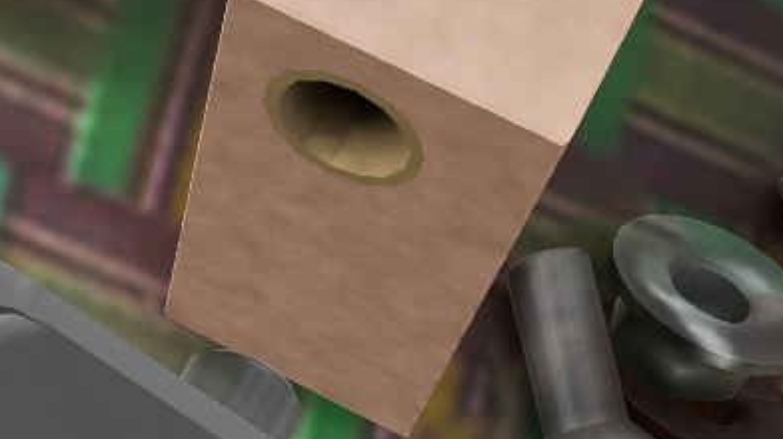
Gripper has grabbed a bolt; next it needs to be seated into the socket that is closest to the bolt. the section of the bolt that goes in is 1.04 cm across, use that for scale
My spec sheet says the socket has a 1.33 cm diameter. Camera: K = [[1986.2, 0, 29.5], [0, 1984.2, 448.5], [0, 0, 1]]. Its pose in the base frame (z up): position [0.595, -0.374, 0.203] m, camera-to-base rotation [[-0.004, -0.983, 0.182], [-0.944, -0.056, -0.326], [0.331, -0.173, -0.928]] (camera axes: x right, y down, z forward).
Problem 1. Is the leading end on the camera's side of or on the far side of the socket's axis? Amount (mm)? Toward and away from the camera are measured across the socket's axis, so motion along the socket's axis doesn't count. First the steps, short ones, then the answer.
Leading end at [251, 378], socket at [342, 129]
Gap along the axis ≈ 29.1 mm
Pushed straight in, it lands at [402, 111]
Its miss has a component of 44.9 px towards the camera
Scale that way ≈ 6.08 px/mm
Offset = 44.9 / 6.08 = 7.4 mm
So: camera's side, 7.4 mm
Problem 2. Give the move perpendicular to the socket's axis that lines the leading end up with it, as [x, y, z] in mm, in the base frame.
[0.9, 1.5, -8.1]
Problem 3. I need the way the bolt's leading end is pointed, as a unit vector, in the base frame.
[0.86, -0.52, 0.01]
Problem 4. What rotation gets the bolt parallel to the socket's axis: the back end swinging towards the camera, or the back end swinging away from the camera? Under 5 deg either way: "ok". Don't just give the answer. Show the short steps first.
If it were straight, the bolt would be seen about 66° from end-on
It's seen about 67° from end-on
Its back end leans 67 - 66 = 1° away from the camera, so its leading end points towards the camera
So: ok
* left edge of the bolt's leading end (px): [196, 347]
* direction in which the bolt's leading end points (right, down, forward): [0.49, -0.81, 0.32]
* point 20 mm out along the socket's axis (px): [243, 302]
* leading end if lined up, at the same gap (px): [195, 386]
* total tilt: 1 deg
